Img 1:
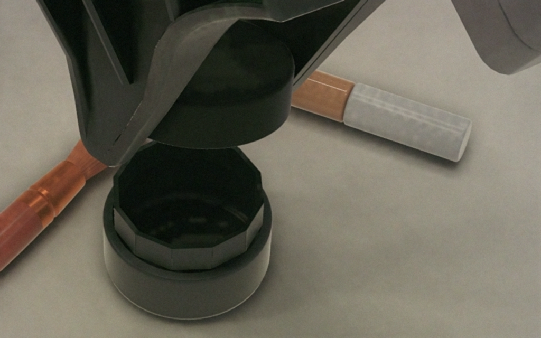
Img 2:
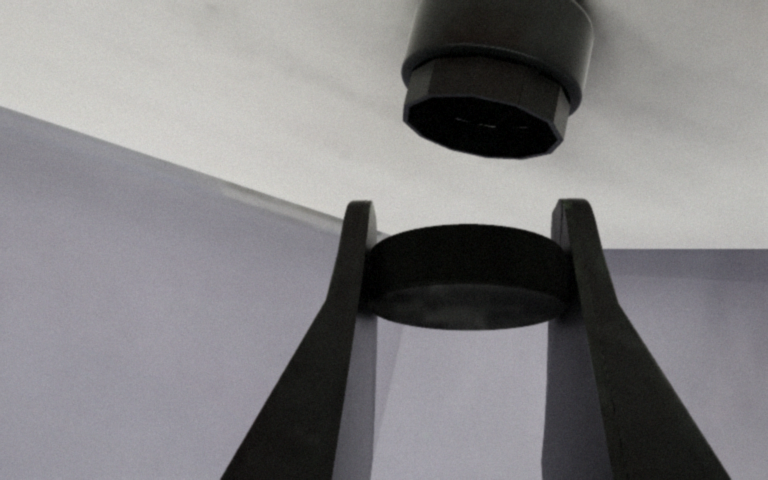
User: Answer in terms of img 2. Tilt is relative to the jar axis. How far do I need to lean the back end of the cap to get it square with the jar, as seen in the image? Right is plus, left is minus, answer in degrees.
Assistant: -11.8°
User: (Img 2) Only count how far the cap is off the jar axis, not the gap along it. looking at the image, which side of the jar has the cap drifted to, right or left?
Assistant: right
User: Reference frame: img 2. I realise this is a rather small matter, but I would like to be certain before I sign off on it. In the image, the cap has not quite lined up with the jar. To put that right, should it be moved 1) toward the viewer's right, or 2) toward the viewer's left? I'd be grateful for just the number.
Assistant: 2
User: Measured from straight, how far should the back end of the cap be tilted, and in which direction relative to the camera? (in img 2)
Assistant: 11.4°, away from the camera
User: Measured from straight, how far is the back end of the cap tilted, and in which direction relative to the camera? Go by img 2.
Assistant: 11.4°, toward the camera
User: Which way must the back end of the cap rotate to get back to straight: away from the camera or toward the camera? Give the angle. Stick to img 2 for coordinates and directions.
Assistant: Away from the camera, 11.4°
